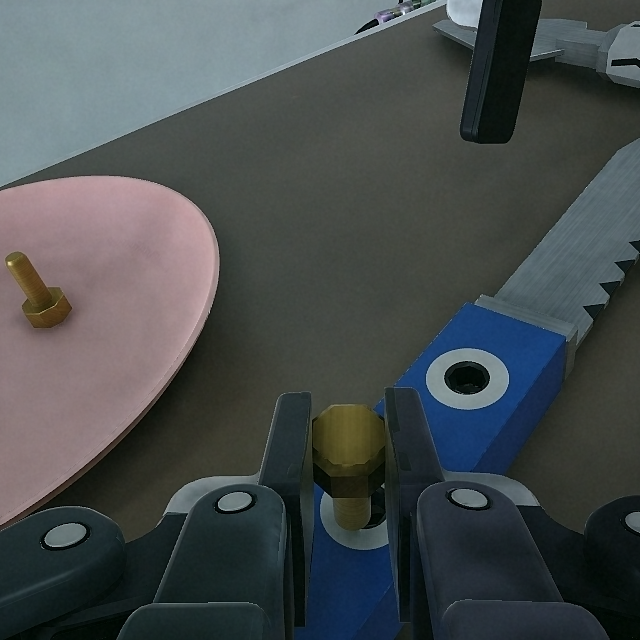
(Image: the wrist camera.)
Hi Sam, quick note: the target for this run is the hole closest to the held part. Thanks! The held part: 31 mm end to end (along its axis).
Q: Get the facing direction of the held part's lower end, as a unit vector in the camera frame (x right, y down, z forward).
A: [0.06, 0.73, 0.69]
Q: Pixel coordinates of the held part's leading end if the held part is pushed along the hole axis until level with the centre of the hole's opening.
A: (354, 524)
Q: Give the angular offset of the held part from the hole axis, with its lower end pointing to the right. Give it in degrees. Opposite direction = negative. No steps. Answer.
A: -7
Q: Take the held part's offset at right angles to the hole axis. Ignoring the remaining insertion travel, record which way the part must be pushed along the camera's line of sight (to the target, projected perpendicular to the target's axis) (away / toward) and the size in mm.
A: Away, 4 mm
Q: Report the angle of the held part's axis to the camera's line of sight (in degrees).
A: 29
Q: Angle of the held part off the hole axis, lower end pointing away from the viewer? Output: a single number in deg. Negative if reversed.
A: +2
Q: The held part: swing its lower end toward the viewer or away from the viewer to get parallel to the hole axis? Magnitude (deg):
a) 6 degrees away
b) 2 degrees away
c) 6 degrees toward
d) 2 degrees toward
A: d
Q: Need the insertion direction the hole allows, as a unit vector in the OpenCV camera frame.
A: [0.19, 0.72, 0.66]
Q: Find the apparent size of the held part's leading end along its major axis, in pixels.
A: 34
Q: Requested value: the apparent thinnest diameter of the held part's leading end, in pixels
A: 32
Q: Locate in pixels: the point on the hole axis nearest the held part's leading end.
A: (363, 498)
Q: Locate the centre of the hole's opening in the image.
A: (365, 505)
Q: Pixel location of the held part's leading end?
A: (352, 518)
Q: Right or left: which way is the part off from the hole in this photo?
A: It's off to the left.
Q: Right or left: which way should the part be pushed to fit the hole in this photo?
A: It should be pushed to the right.
